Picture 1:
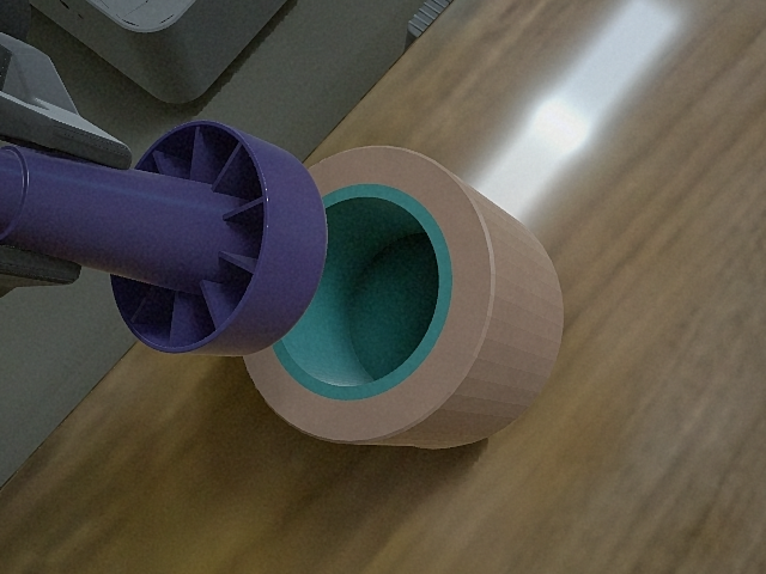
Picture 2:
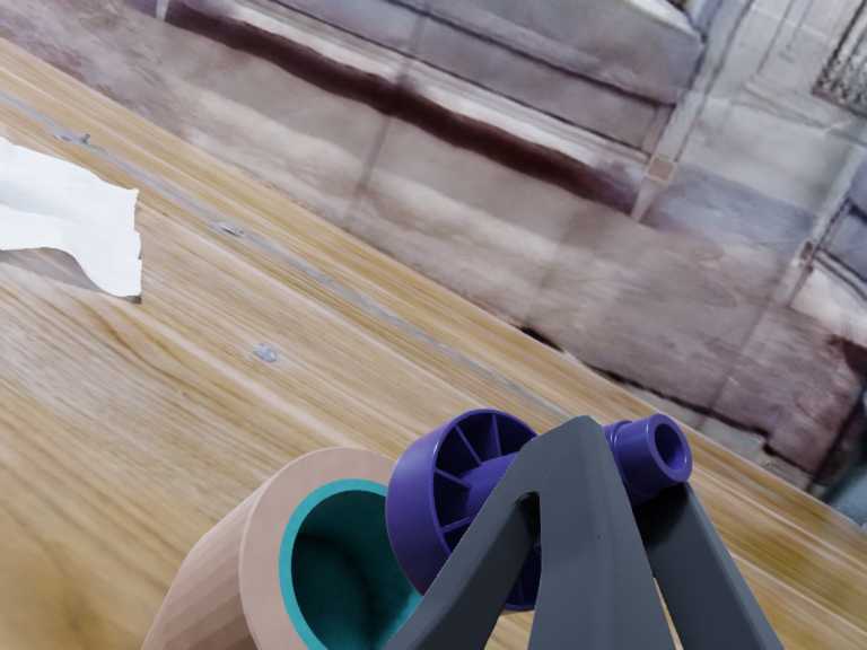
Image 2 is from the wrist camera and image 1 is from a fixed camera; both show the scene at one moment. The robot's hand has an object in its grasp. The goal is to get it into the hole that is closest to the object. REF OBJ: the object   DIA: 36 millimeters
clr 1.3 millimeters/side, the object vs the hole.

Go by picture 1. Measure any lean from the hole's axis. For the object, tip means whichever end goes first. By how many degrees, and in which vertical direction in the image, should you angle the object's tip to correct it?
4.7° down

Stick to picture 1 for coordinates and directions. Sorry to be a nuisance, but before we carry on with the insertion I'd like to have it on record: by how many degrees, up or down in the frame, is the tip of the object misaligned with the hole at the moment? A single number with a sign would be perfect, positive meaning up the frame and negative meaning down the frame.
+4.7°

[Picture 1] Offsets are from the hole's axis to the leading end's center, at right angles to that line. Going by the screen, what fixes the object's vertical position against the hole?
Bring it lower

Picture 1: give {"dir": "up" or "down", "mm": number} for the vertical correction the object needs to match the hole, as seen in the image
{"dir": "down", "mm": 0.7}

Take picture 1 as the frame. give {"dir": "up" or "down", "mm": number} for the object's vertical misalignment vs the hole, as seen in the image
{"dir": "up", "mm": 0.7}

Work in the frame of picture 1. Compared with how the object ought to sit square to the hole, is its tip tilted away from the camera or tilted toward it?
Toward it

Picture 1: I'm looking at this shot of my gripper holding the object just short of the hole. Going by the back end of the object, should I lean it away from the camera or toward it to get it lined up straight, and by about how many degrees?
Toward the camera, 4.8°
